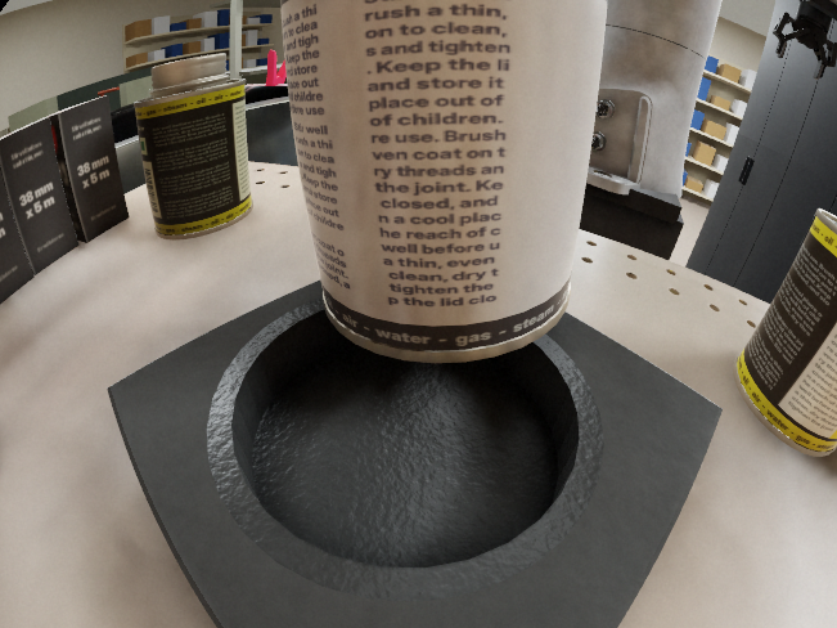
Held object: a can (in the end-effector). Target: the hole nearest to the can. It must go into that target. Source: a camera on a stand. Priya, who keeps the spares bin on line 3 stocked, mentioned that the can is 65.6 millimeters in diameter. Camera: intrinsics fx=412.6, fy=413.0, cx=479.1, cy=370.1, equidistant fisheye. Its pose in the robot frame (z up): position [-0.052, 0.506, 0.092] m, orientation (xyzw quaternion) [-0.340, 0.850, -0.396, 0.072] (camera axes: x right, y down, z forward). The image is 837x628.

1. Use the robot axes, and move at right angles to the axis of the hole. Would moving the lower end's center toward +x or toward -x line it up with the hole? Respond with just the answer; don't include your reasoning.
-x
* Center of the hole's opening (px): (406, 394)
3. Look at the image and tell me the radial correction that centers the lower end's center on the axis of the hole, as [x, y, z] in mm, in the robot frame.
[-20.7, 32.9, 0.0]
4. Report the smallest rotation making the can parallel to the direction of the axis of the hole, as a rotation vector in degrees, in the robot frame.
[5, -5, 0]
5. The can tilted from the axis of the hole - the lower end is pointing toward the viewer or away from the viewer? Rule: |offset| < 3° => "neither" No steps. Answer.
neither
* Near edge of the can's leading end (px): (442, 364)
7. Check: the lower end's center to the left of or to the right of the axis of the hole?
Right
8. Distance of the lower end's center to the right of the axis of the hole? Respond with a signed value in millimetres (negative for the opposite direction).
6.9
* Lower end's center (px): (446, 279)
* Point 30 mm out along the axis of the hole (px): (412, 262)
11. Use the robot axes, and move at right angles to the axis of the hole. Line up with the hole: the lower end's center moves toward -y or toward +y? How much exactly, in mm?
+y, 32.9 mm
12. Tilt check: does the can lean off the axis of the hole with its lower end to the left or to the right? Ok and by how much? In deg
Right, 7°
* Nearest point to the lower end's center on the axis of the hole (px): (406, 378)
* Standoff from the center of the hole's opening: 4.7 mm
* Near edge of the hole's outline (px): (391, 567)
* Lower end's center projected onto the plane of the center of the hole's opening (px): (444, 293)
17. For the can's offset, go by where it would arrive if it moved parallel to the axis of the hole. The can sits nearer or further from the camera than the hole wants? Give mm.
Further, 38.2 mm.
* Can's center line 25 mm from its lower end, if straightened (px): (457, 190)
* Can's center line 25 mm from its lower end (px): (444, 190)
